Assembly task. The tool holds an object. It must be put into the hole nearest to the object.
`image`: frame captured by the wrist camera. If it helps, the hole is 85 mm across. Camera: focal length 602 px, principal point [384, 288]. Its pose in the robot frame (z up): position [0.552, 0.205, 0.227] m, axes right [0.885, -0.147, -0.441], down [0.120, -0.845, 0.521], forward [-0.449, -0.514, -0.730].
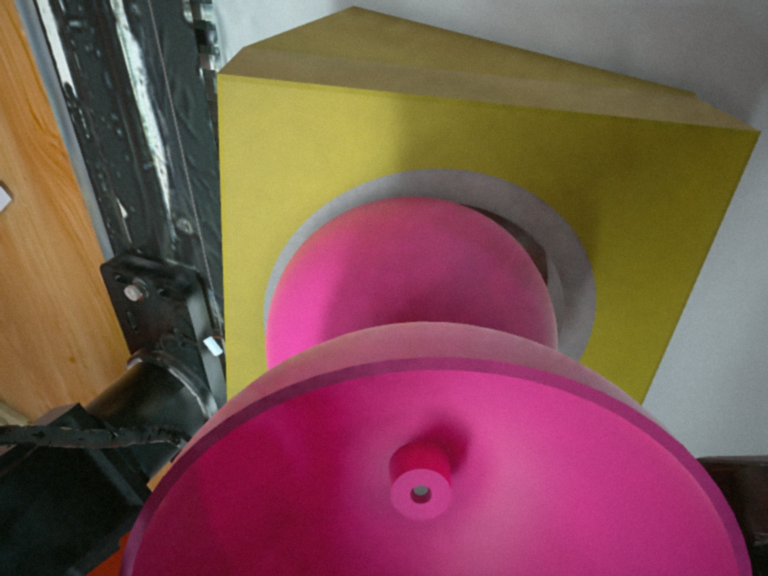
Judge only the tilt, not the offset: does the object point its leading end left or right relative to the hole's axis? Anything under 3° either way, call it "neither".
neither

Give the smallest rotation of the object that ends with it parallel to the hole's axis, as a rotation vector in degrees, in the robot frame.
[11, 0, -6]

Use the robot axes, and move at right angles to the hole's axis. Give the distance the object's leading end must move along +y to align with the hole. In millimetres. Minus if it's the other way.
-5

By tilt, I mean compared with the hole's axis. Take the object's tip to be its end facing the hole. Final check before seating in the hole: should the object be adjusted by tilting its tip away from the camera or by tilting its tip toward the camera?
It should be adjusted by tilting its tip 13° toward the camera.

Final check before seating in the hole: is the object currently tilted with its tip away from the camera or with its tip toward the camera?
It is tilted with its tip 13° away from the camera.

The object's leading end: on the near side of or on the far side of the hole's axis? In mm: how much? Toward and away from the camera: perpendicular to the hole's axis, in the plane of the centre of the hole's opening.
5 mm to the near side

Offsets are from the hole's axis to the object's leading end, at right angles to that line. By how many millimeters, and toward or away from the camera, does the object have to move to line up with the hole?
5 mm away from the camera.

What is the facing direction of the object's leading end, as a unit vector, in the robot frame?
[-0.46, -0.22, -0.86]

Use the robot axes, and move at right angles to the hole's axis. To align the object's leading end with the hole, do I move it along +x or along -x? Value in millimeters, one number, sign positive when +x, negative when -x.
+6
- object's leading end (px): [409, 336]
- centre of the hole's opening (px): [429, 326]
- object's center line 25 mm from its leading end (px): [412, 374]
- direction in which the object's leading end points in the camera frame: [0.01, -0.31, 0.95]
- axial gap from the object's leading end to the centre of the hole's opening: 11 mm
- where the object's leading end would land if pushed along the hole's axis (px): [407, 315]
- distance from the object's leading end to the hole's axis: 9 mm
